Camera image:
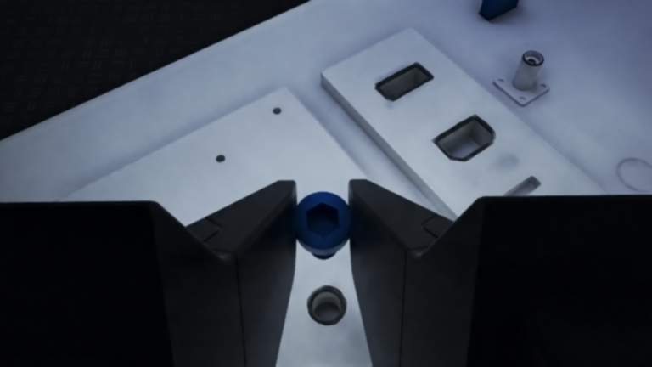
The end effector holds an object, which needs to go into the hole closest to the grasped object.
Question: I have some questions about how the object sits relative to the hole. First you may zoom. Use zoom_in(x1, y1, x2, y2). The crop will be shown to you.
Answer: zoom_in(190, 100, 450, 360)
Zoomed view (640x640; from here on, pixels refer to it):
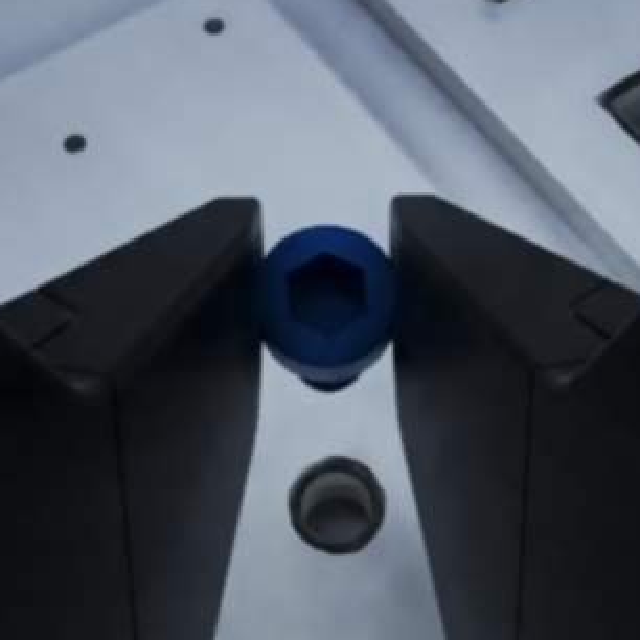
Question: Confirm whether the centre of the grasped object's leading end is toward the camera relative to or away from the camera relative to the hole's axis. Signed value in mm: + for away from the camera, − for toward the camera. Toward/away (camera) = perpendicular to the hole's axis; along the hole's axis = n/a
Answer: 6
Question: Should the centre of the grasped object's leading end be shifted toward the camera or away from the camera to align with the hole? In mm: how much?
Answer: toward, 6 mm
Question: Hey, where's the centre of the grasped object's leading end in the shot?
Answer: [328, 354]
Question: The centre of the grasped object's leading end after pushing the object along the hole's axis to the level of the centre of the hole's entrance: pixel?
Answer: [333, 457]
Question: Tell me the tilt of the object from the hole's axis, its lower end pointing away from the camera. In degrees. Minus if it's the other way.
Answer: 15.0
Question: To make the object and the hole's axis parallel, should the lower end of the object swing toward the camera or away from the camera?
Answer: toward
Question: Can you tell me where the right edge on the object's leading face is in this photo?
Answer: [366, 352]
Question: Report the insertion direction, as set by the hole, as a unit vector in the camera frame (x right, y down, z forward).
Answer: [0.02, 0.54, 0.84]
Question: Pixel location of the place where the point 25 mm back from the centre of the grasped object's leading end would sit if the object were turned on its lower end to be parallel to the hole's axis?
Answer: [322, 234]
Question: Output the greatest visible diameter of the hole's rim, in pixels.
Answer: 71 px
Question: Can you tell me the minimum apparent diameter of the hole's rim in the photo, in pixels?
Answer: 69 px
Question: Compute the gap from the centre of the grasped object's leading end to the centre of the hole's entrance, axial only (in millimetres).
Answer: 30 mm
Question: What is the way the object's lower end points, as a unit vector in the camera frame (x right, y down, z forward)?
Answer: [0.00, 0.30, 0.95]
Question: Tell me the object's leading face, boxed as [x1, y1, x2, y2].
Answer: [290, 317, 366, 392]
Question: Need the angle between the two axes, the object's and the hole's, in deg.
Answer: 15.0 deg
